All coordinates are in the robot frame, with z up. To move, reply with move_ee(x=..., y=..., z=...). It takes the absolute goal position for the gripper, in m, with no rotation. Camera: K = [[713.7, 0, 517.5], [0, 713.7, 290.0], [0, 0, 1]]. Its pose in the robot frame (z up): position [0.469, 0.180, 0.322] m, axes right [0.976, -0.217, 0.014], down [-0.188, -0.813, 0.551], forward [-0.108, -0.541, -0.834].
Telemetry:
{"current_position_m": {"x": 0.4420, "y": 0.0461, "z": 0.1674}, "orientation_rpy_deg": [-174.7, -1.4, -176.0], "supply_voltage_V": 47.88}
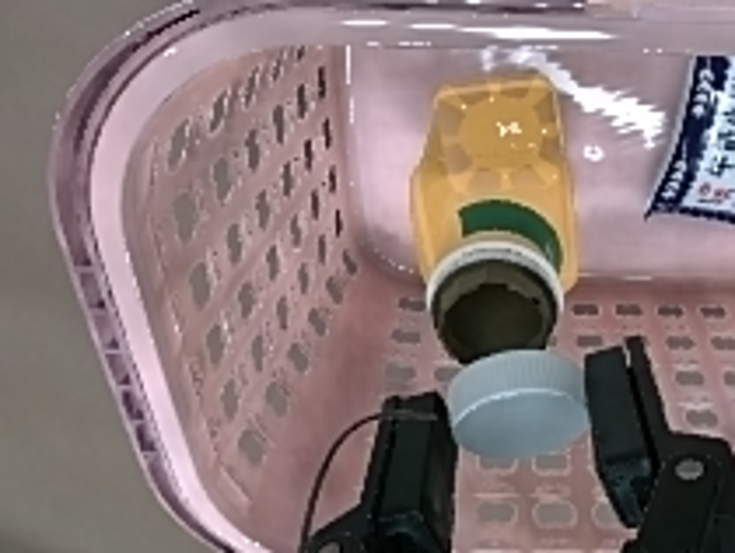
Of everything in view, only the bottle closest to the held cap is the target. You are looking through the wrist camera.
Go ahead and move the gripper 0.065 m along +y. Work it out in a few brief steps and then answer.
Now at {"x": 0.4420, "y": 0.0461, "z": 0.1674}
Move by {"x": 0.0000, "y": 0.0650, "z": 0.0000}
x: 0.4420 + 0.0000 = 0.4420
y: 0.0461 + 0.0650 = 0.1111
z: 0.1674 + 0.0000 = 0.1674
=> move_ee(x=0.4420, y=0.1111, z=0.1674)
